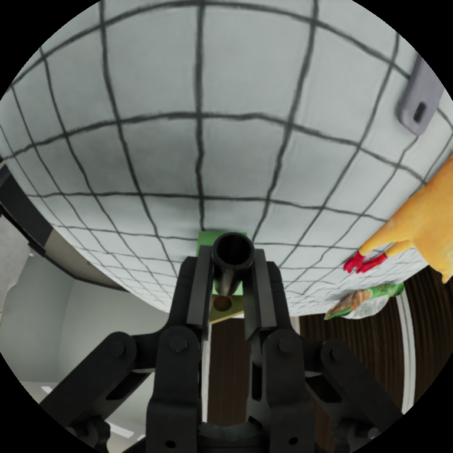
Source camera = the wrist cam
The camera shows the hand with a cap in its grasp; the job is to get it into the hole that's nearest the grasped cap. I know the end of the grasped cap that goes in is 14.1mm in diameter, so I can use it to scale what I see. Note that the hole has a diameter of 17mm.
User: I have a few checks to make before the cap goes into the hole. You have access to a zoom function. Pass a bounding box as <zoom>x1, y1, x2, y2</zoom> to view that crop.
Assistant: <zoom>170, 230, 270, 330</zoom>
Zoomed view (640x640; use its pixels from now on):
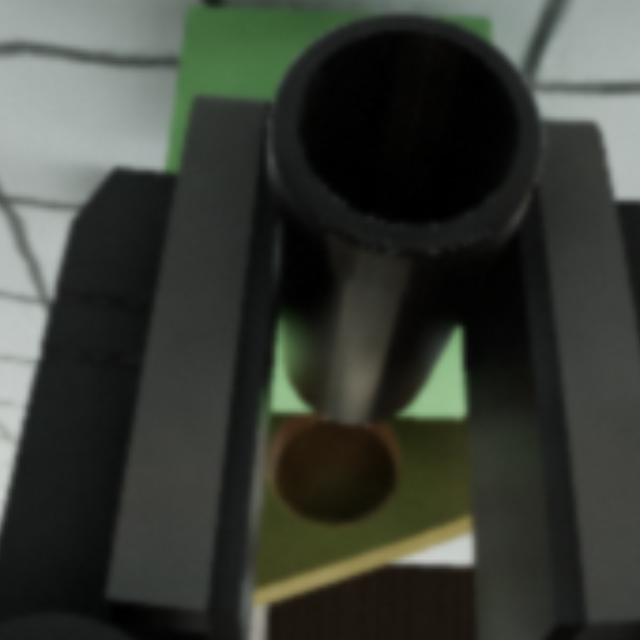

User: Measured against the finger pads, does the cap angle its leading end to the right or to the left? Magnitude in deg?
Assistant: 0°
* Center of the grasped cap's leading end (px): (356, 355)
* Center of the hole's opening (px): (334, 462)
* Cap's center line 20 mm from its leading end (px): (374, 274)
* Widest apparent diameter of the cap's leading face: 150 px
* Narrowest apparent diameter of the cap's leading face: 140 px
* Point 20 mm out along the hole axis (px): (329, 426)
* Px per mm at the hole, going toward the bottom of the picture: 7.3
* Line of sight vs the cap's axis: 18°
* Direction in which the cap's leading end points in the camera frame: [-0.07, 0.60, 0.80]
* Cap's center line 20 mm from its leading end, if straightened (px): (355, 276)
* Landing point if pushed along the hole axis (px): (359, 466)
